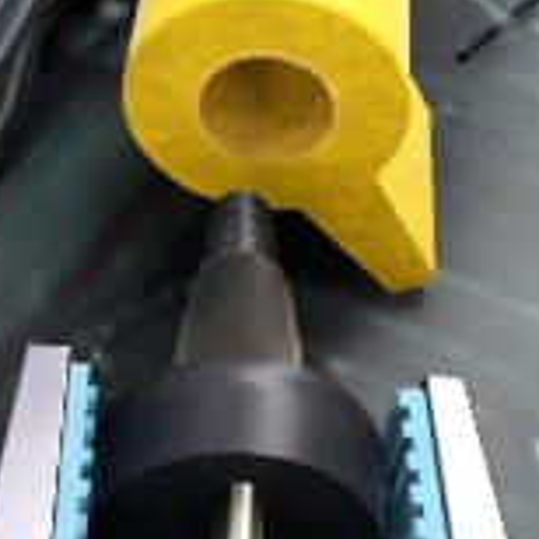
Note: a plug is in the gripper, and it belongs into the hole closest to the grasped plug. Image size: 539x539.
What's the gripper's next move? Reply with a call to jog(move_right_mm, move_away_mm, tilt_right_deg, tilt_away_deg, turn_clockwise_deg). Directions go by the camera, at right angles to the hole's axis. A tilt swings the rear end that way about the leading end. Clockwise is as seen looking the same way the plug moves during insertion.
jog(2.1, -11.9, -3, 10, 0)

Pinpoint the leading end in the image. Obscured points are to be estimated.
(241, 202)

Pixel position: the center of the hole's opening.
(266, 109)

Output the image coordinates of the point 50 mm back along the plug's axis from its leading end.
(236, 457)

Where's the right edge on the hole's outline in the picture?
(333, 116)

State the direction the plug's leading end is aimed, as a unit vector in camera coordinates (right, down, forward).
[-0.04, -0.57, 0.82]

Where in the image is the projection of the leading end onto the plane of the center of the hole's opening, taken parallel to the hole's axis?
(245, 169)

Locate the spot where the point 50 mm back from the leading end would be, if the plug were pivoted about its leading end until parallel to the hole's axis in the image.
(210, 504)

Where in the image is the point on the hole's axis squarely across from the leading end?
(263, 142)
